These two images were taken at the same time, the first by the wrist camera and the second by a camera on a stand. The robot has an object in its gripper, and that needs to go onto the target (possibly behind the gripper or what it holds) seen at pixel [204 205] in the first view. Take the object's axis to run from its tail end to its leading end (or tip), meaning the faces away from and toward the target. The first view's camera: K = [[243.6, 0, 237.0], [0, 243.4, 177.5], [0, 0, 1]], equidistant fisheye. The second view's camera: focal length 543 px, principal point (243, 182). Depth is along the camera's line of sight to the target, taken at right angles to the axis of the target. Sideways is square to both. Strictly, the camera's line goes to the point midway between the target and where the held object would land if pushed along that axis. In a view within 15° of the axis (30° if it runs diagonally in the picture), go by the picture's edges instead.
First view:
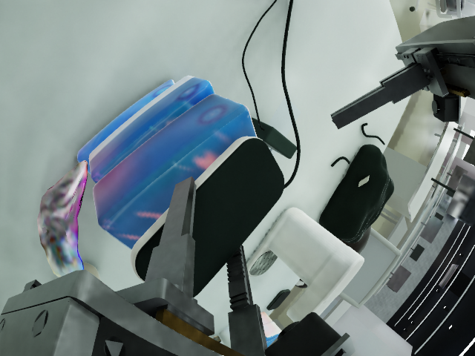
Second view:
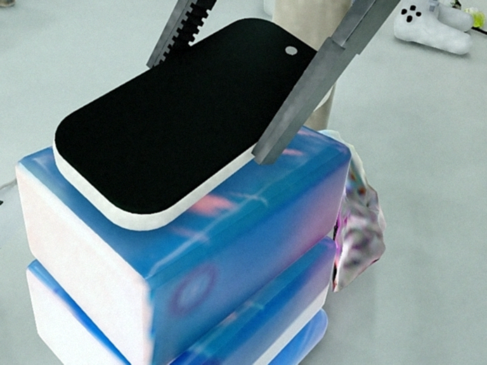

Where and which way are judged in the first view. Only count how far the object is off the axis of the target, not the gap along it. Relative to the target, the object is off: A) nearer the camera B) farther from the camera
A

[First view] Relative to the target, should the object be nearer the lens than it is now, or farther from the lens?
Farther

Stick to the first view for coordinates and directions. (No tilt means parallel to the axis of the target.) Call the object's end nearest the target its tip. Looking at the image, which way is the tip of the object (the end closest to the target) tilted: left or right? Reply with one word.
left

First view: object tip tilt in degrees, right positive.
-12

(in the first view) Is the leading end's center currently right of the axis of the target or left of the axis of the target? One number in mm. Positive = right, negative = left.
-1

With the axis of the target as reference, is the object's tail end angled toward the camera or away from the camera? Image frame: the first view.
toward

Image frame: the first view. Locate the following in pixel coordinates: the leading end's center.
(210, 216)

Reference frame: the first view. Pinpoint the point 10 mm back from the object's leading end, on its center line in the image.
(218, 220)

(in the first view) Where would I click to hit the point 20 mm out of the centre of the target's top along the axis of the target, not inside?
(216, 220)

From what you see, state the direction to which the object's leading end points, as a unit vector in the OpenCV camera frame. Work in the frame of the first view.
[-0.59, -0.16, 0.79]

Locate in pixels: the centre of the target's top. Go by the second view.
(189, 153)

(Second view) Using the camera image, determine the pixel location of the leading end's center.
(205, 120)

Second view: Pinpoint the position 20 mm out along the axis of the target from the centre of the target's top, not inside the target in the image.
(190, 115)

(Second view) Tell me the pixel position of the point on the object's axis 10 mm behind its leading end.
(207, 103)

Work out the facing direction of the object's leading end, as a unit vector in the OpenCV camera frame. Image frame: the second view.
[-0.13, 0.60, 0.79]

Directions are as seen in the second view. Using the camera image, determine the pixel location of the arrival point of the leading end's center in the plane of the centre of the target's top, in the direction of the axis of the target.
(203, 159)

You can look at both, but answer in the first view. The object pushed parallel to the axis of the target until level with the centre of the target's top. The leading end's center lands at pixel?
(198, 201)
